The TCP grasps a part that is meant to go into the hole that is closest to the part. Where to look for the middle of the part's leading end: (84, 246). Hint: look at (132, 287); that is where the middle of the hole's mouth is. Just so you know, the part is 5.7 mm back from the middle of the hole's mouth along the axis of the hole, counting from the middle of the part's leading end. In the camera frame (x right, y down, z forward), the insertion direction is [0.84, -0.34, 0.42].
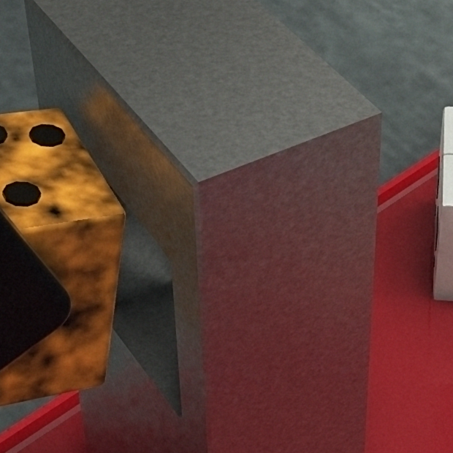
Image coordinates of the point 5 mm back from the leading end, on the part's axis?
(52, 251)
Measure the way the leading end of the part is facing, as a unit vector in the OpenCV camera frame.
[0.87, -0.14, 0.47]
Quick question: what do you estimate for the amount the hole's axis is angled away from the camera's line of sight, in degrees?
73°
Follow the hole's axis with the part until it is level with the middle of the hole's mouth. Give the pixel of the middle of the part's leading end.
(118, 232)
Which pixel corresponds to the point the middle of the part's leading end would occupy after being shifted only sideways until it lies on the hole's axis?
(98, 301)
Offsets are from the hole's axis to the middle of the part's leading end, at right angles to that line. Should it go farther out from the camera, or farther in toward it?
Farther out from the camera, 4 mm.
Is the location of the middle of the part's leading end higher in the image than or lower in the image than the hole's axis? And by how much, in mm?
Higher, 9 mm
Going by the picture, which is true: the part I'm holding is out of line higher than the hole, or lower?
higher
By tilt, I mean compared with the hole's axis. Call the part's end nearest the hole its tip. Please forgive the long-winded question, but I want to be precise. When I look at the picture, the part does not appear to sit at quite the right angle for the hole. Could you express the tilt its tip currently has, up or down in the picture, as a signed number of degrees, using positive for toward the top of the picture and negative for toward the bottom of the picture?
-12°
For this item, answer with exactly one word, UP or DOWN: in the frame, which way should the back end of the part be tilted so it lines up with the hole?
DOWN
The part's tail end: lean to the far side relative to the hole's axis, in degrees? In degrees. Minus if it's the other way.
-3
